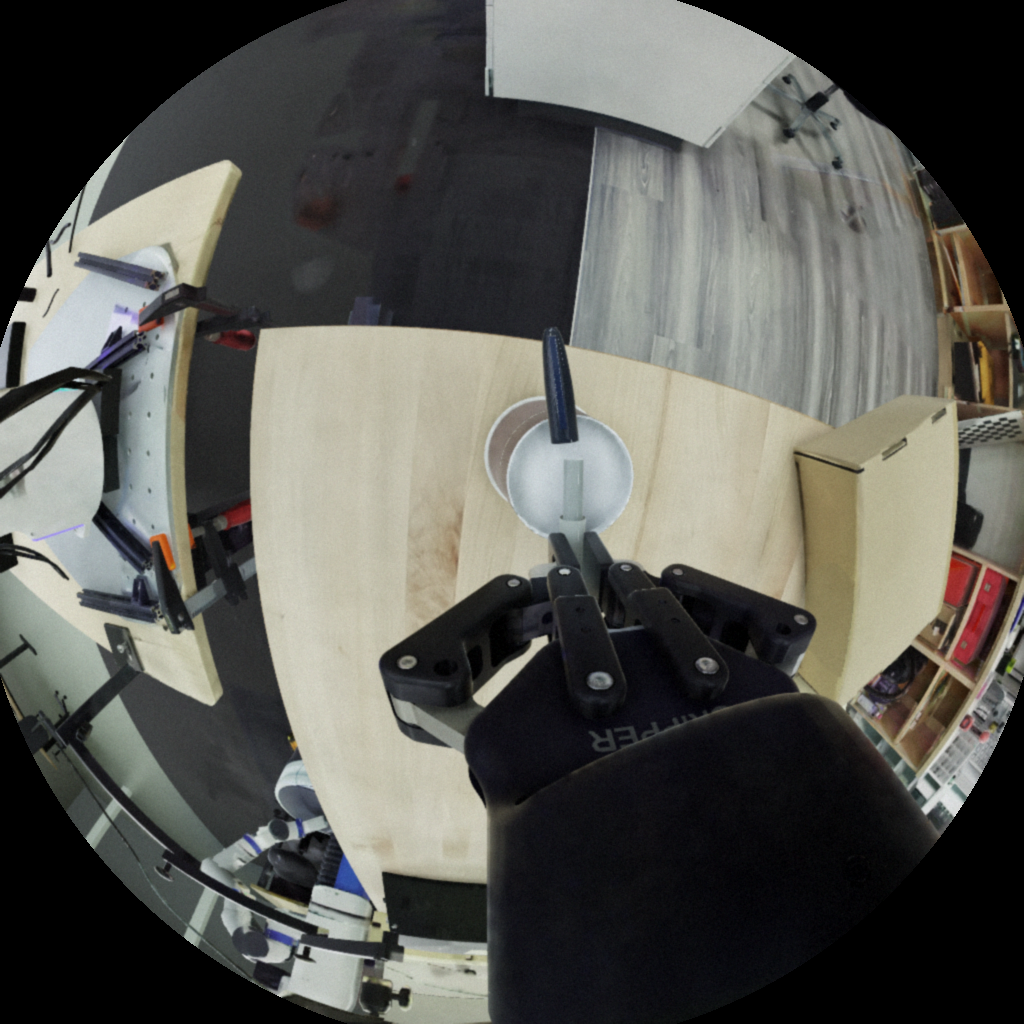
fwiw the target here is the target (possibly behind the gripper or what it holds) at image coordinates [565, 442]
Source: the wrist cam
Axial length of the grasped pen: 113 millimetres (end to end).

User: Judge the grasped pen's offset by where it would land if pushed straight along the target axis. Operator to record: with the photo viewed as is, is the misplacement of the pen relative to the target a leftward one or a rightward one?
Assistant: Rightward

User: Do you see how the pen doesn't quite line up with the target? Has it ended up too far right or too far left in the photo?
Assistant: It's ended up too far right.

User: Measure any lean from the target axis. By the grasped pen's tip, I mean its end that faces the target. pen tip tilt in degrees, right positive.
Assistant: 6.1

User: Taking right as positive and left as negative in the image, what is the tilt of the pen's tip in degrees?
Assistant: 6.1°

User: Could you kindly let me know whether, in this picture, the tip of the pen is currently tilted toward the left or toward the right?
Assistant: The tip is tilted toward the right.
